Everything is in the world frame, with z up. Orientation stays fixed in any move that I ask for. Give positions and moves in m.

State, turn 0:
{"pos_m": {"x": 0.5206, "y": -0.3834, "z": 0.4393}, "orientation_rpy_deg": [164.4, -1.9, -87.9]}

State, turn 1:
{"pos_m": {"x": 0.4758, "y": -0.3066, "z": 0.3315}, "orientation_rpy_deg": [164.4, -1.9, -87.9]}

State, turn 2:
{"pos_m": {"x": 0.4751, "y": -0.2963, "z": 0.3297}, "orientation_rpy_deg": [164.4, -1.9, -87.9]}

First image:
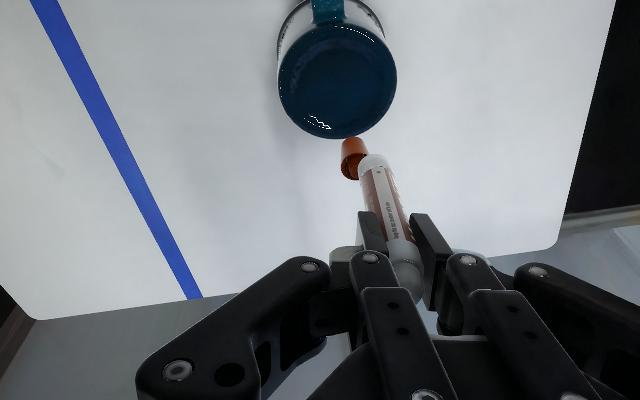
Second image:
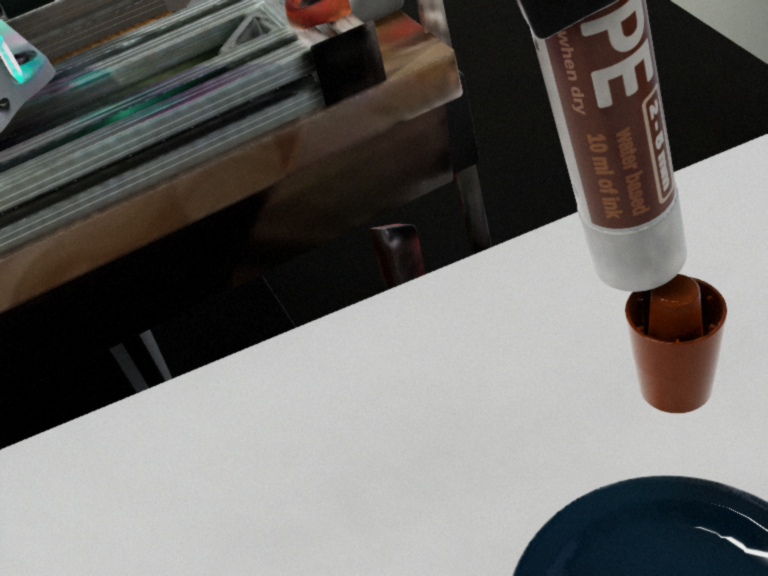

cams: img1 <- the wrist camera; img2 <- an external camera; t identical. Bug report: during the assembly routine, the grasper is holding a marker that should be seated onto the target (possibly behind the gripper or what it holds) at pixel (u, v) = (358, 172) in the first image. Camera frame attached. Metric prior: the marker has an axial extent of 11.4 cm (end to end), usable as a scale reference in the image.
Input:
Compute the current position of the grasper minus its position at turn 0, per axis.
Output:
{"x": -0.0455, "y": 0.0871, "z": -0.1096}

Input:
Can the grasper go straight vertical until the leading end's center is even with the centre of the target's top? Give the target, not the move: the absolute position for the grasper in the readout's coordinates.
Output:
{"x": 0.4751, "y": -0.2963, "z": 0.3273}

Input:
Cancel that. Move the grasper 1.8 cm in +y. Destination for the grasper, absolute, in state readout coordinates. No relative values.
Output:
{"x": 0.4751, "y": -0.2783, "z": 0.3297}
